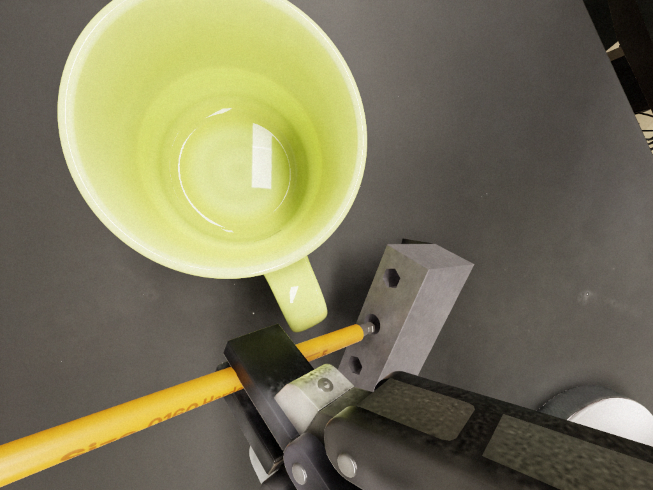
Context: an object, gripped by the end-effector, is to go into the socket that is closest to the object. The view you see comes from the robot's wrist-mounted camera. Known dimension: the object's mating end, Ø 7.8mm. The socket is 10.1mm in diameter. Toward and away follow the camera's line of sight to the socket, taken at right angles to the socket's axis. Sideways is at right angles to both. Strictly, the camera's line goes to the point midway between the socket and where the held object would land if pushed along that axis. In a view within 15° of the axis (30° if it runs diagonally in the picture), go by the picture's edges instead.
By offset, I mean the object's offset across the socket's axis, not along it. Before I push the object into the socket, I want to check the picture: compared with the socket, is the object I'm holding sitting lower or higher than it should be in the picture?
lower

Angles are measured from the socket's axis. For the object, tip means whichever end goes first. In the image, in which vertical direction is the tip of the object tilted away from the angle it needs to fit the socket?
Up

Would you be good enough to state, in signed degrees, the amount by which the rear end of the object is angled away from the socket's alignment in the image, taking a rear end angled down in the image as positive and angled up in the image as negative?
+3°

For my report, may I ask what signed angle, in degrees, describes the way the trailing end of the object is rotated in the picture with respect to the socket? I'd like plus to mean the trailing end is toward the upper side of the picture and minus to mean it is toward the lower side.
-3°
